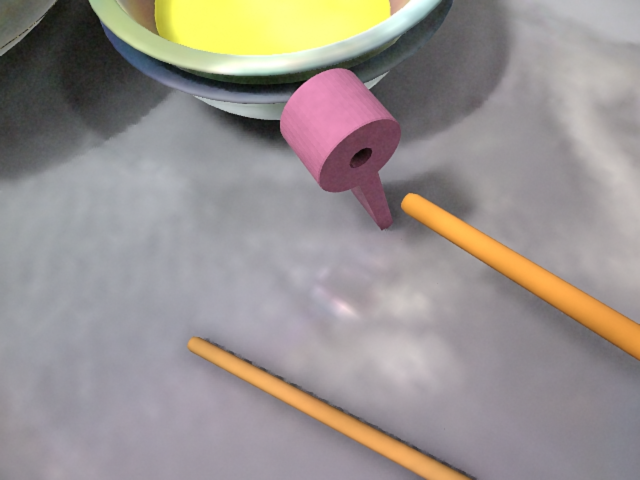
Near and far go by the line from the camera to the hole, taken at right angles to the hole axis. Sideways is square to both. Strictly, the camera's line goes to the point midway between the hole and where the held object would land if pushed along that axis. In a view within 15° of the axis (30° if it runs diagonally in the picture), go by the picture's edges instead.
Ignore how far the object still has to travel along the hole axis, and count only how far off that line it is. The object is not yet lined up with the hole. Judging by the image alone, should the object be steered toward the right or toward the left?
Toward the left
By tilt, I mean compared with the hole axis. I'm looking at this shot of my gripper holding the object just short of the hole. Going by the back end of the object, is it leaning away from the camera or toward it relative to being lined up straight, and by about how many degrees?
Toward the camera, 4°
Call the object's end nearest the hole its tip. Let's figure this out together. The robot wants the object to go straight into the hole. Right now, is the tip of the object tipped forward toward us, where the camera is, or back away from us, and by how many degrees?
Back away from us, 4 degrees.
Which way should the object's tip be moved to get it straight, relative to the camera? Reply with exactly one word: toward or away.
toward
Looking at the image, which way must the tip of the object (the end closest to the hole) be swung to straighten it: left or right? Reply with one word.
right
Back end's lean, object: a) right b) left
a
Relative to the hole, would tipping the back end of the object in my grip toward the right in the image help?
No
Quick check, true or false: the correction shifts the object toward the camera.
False
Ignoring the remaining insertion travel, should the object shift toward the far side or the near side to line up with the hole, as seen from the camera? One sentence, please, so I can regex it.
It should shift toward the far side.
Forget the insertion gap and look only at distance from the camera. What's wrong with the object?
Too close to the camera.
